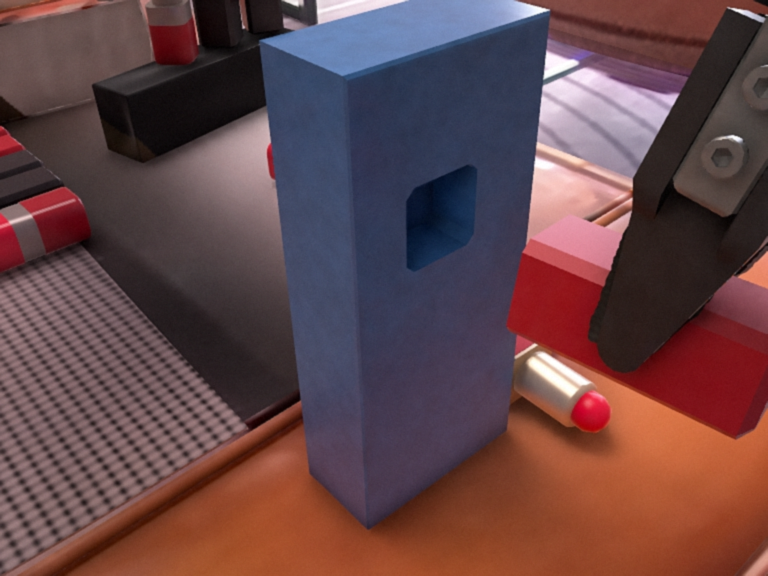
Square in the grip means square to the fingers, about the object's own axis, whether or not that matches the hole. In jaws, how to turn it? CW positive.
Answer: +7°

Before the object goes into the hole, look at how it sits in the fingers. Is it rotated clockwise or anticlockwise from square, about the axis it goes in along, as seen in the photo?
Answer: It's rotated anticlockwise from square.

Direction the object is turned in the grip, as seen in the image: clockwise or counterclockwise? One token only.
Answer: counterclockwise

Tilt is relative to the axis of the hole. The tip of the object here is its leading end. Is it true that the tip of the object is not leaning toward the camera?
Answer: No

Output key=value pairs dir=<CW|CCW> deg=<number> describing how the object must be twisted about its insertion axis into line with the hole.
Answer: dir=CCW deg=9

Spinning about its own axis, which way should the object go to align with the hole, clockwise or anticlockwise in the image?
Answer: It should go anticlockwise.

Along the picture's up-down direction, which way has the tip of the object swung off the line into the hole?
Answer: Downward

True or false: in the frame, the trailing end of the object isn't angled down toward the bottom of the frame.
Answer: True

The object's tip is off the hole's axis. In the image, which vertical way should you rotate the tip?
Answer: Up
